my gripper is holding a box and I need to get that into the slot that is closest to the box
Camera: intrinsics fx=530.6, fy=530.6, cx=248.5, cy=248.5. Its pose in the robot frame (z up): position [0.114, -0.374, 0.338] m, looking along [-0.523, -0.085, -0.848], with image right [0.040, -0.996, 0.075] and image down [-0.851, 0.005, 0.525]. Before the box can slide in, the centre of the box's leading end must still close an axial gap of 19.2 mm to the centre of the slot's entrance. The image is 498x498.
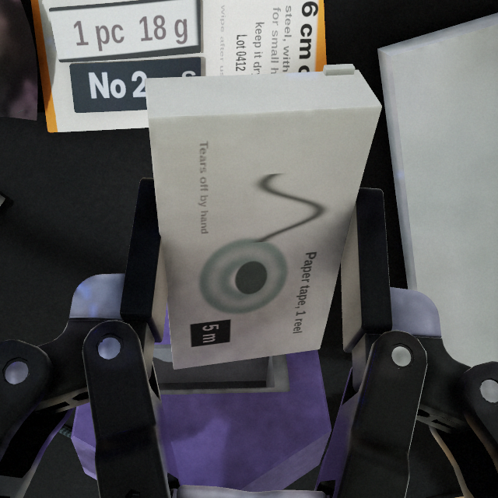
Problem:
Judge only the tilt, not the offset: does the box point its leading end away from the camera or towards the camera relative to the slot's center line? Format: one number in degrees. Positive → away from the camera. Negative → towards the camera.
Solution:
1.1
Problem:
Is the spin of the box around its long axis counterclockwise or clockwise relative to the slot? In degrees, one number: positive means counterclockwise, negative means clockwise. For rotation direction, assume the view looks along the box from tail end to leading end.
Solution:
7.8
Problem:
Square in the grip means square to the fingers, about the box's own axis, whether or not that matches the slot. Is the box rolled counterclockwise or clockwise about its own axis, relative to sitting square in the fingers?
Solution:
counterclockwise
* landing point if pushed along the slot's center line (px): [241, 370]
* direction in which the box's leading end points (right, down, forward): [-0.05, 0.69, 0.72]
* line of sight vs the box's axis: 34.0 degrees
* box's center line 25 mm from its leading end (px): [248, 293]
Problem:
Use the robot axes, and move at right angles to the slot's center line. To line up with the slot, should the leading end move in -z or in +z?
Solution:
-z
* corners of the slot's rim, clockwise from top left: [135, 348], [271, 346], [275, 387], [130, 391]
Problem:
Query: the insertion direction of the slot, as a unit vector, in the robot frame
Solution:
[-0.97, 0.00, -0.24]
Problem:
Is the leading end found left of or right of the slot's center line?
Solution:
right
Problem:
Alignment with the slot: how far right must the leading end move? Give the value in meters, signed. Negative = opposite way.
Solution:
-0.014
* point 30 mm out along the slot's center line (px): [203, 317]
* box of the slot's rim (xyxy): [130, 346, 275, 391]
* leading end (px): [244, 340]
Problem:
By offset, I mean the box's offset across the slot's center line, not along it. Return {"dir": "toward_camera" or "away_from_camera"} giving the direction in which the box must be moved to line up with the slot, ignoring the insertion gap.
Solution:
{"dir": "away_from_camera"}
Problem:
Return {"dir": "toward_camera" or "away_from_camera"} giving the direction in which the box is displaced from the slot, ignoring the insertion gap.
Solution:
{"dir": "toward_camera"}
